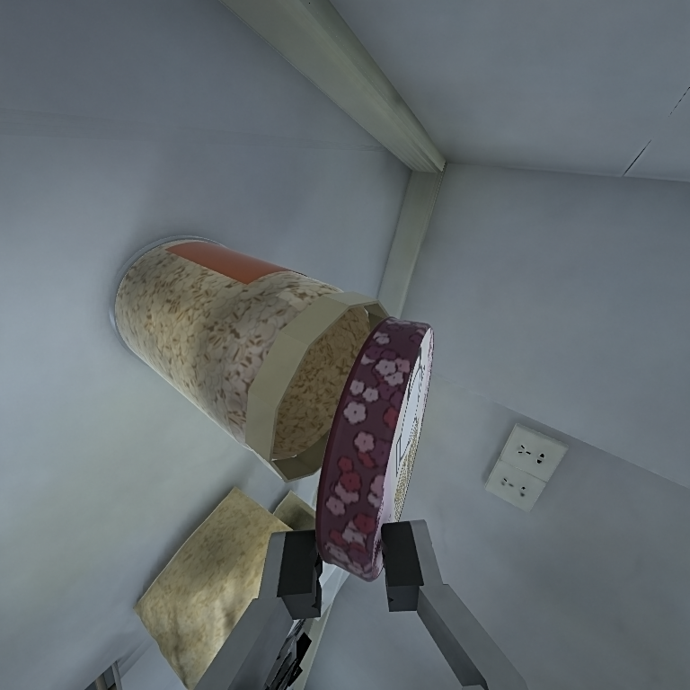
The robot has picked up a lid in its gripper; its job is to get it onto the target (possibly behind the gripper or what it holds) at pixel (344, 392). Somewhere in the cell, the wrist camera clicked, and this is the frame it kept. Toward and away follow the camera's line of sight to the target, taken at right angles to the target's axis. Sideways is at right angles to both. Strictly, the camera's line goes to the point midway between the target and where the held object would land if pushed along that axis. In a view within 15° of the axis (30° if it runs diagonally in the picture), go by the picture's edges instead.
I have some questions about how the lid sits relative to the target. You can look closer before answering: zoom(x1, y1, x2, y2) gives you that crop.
zoom(150, 180, 560, 590)
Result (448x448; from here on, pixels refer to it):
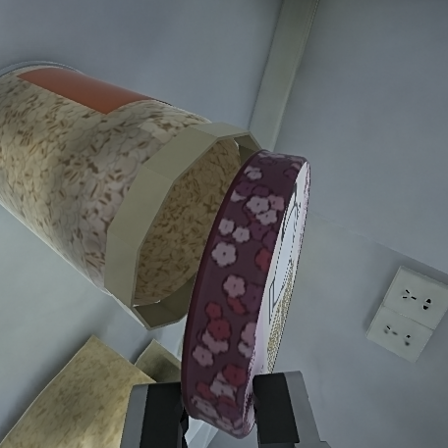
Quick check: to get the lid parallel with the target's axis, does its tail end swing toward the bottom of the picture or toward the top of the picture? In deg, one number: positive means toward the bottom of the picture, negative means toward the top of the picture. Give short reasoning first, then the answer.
Leading end at [241, 271]
10 mm back along its center line: [264, 278]
If it were straight, that would be at [262, 284]
The difference has a component of 5.9 px toward the top of the picture
At about 2.52 px/mm, that's 5.9 / 2.52 = 2.3 mm
Its tail end leans asin(2.3 / 10) = 13° that way, so its leading end points toward the bottom of the picture
Answer: 13
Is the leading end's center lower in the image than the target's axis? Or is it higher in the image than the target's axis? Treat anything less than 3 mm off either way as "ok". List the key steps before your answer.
Leading end at [241, 271], target at [212, 232]
Gap along the axis ≈ 19.8 mm
Pushed straight on, it lands at [204, 248]
Its miss has a component of 18.6 px toward the bottom of the picture
Scale that way ≈ 2.25 px/mm
Offset = 18.6 / 2.25 = 8.3 mm
Answer: Lower
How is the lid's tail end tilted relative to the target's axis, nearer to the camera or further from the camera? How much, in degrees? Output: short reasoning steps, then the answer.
If it were straight, the lid would be seen about 75° from end-on
It's seen about 77° from end-on
Its tail end leans 77 - 75 = 2° further from the camera, so its leading end points nearer to the camera
Answer: Further, 2°
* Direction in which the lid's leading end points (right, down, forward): [-0.91, -0.18, 0.38]
